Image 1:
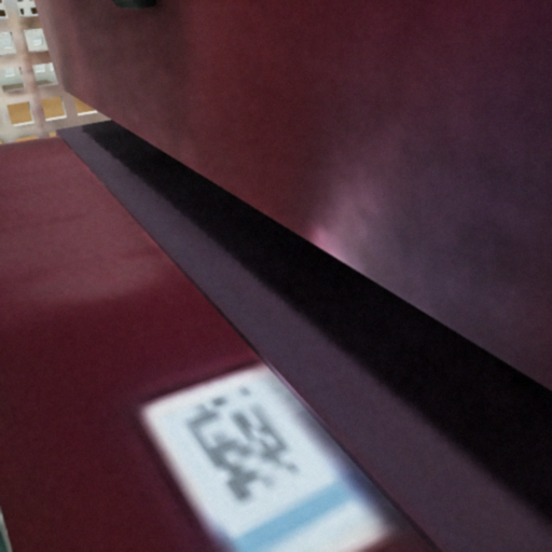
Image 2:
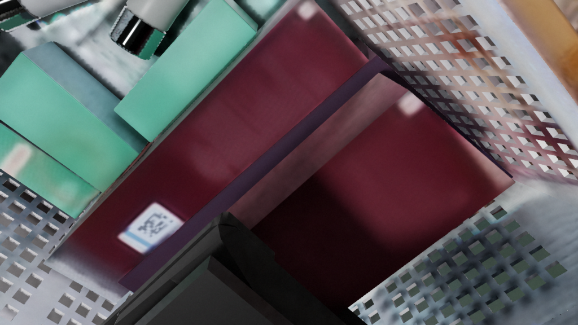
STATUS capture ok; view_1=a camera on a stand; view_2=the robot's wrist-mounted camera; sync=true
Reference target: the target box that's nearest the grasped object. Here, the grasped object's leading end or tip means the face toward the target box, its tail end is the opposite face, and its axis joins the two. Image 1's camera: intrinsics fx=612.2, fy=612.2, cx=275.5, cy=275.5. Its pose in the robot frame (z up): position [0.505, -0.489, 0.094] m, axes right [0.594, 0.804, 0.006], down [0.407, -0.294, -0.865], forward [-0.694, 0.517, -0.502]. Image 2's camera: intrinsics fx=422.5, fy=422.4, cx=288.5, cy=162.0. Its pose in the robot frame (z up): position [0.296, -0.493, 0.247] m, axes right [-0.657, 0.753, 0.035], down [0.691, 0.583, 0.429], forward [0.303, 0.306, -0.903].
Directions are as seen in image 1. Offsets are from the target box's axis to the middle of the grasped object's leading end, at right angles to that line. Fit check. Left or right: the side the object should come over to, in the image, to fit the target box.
Left
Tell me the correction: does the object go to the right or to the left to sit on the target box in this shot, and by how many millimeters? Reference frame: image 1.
To the left, 5 millimeters
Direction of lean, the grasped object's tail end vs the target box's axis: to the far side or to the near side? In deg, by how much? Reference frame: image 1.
near side, 1°
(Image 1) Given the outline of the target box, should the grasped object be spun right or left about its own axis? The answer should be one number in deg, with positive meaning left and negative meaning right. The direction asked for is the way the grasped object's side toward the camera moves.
1
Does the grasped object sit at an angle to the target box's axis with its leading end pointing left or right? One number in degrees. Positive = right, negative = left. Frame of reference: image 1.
7
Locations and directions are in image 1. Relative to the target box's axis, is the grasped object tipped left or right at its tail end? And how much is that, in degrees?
left, 7°
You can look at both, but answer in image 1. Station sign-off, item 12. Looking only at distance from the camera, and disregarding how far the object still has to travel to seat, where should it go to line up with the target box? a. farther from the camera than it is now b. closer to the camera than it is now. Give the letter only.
a
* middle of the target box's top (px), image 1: [273, 222]
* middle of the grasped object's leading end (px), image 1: [297, 128]
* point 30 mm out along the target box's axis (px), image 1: [274, 95]
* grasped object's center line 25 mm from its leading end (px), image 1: [285, 3]
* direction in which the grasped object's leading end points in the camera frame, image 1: [0.12, 0.85, 0.51]
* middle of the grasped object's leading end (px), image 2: [268, 239]
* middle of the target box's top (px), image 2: [270, 208]
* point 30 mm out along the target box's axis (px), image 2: [269, 238]
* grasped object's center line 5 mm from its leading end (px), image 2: [268, 243]
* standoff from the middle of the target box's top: 23 mm
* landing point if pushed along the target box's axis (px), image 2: [269, 215]
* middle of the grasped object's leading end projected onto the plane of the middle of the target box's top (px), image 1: [295, 225]
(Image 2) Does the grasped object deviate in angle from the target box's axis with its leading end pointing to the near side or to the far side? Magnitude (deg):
far side, 7°
